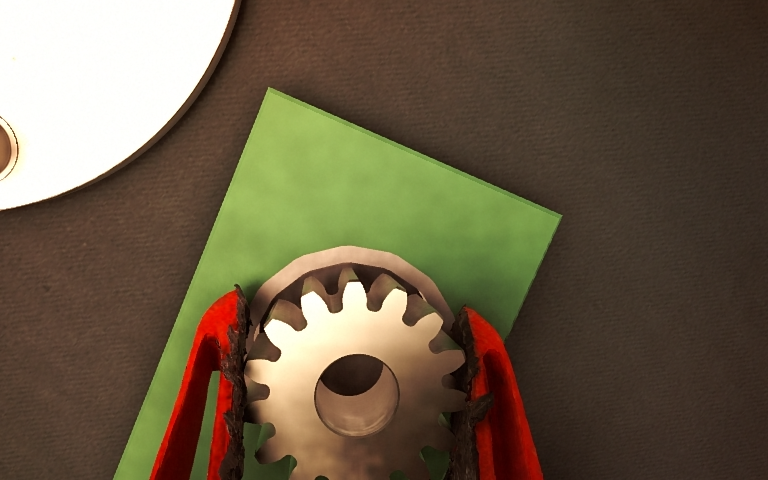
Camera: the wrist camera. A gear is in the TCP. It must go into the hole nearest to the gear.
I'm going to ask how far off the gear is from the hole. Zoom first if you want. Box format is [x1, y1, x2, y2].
[110, 80, 510, 480]
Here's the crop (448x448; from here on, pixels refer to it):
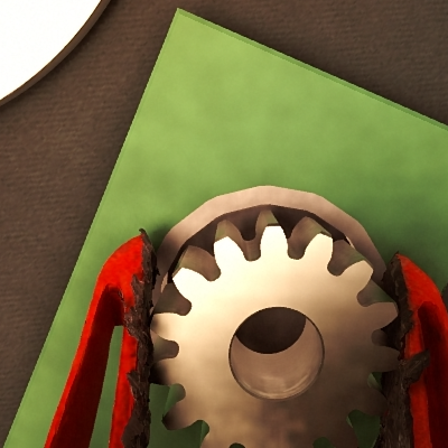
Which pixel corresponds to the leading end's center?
(268, 316)
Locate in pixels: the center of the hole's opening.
(268, 310)
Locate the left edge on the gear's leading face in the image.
(161, 335)
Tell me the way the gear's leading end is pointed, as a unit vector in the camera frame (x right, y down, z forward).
[-0.11, -0.04, 0.99]
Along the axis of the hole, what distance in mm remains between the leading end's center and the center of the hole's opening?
2.7 mm
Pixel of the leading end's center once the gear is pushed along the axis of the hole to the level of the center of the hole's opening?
(268, 311)
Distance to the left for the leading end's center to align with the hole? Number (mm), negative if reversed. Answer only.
-0.1
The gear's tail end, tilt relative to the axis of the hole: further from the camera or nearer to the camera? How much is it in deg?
Nearer, 6°
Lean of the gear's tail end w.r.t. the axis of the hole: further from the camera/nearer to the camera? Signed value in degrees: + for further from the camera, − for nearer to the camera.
-6
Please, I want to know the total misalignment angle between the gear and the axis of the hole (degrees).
6°
